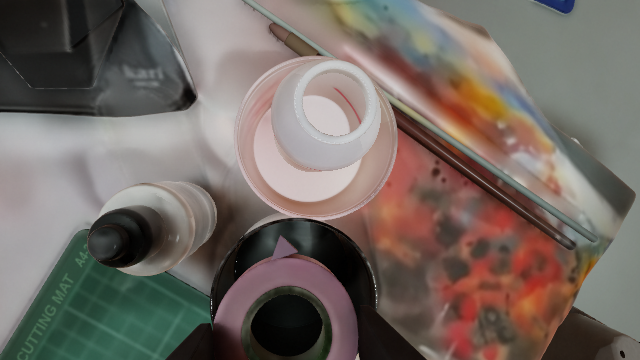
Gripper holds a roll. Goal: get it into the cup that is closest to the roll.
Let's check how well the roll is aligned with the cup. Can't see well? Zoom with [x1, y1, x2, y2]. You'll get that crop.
[80, 20, 420, 360]
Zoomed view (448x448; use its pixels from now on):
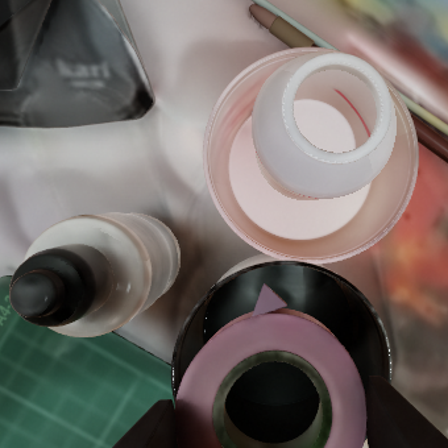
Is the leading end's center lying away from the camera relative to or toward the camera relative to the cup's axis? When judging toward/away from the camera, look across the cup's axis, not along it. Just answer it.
Toward
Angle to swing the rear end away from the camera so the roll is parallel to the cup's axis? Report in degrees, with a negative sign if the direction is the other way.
10
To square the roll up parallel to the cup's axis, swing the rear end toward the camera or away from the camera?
Away
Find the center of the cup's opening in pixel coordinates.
[284, 371]
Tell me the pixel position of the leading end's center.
[272, 393]
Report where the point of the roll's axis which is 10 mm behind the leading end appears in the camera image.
[271, 402]
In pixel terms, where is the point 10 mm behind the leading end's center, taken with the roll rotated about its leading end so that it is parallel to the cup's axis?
[273, 409]
